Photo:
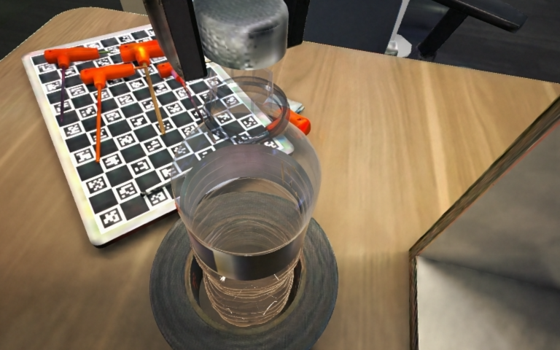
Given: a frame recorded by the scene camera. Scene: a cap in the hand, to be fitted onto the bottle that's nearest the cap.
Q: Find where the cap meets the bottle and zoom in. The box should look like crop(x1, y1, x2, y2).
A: crop(180, 0, 330, 150)
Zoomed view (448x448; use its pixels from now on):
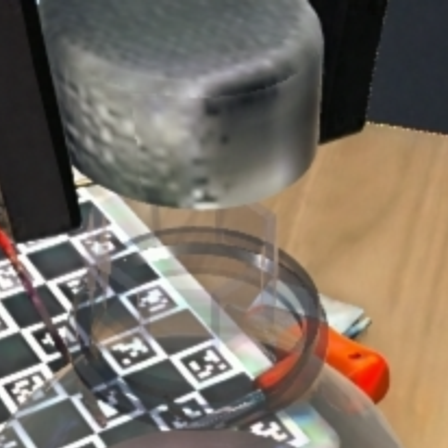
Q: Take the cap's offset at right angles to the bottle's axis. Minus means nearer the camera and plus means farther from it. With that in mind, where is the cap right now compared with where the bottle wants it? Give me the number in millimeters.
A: +3 mm
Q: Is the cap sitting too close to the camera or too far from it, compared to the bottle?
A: Too far
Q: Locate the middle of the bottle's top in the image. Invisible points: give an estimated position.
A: [182, 234]
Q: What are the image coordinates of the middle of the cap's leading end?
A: [187, 126]
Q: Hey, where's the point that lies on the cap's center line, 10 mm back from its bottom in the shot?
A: [186, 25]
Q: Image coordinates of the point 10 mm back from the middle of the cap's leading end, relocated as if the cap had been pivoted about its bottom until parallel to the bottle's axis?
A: [184, 24]
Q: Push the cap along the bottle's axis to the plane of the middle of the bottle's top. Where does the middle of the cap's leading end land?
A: [189, 214]
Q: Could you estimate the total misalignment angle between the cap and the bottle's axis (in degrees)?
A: 1
